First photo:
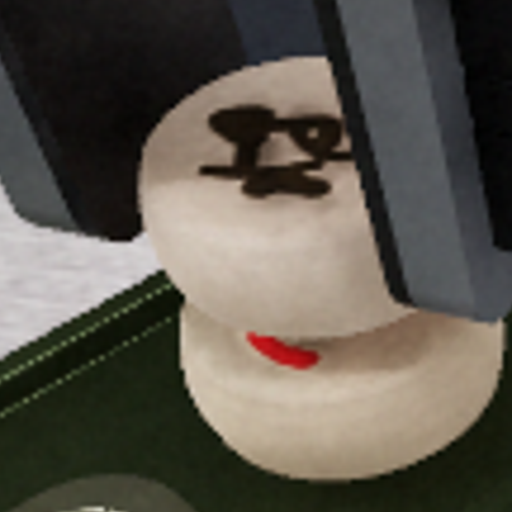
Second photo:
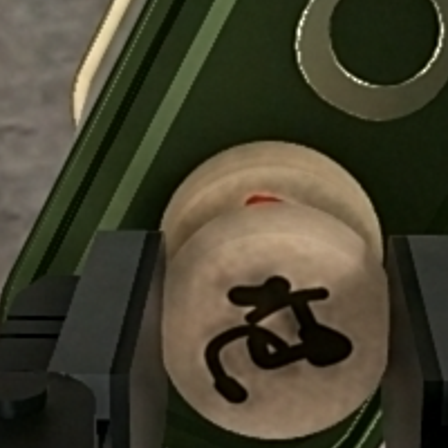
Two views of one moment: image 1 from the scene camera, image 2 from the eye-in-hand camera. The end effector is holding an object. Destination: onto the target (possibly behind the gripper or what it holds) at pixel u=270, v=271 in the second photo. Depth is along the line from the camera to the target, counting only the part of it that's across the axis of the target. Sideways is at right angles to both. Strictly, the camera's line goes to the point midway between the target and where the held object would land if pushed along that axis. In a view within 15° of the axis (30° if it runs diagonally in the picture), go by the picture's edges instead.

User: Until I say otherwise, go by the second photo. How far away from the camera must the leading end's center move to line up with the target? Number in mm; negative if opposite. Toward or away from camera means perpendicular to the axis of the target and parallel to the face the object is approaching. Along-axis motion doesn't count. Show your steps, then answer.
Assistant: The second photo: leading end at (275, 299), target at (270, 271)
The first photo: leading end at (330, 245), target at (331, 290)
Let g be the gap along the axis, d the offset away from the second photo's camera, and s the offset to the right in the second photo
s ≈ 0.3 mm
In the second photo it looks 3.0 mm out along the axis: 0.4 g + 0.92 d = 3.0
In the first photo it looks 3.3 mm out along the axis: 0.78 g + 0.52 d + 0.35 s = 3.3
Solving: g = 2.7 mm, d = 2.1 mm
Answer: -2.1
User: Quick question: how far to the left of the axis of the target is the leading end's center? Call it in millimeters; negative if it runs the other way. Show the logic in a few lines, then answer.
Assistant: Leading end at (275, 299), target at (270, 271)
Gap along the axis ≈ 2.7 mm
Pushed straight on, it lands at (275, 288)
Its miss has a component of 3.2 px to the right
Scale that way ≈ 9.25 px/mm
Offset = 3.2 / 9.25 = 0.3 mm
Answer: -0.3
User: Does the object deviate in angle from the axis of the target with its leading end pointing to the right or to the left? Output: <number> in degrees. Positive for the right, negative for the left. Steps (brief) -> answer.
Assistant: Leading end at (275, 299)
10 mm back along its center line: (275, 342)
If it were straight, that would be at (277, 341)
The difference has a component of 2.5 px to the left
At about 9.93 px/mm, that's 2.5 / 9.93 = 0.3 mm
Its rear end leans asin(0.3 / 10) = 2° that way, so its leading end points to the right
Answer: +2
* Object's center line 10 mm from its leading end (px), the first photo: (303, 138)
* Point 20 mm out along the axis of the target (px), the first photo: (265, 71)
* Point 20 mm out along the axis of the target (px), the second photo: (275, 355)
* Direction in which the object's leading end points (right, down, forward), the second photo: [0.00, -0.39, 0.92]
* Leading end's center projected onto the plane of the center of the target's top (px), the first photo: (338, 272)
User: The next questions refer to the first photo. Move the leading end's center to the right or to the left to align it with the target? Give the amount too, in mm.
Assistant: Left, 0.9 mm
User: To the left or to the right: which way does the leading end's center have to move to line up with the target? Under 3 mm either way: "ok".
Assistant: ok
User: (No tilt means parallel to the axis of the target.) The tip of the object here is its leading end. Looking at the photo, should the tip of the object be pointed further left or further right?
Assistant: It should be pointed further right.
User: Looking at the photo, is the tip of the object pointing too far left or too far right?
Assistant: It's pointing too far left.
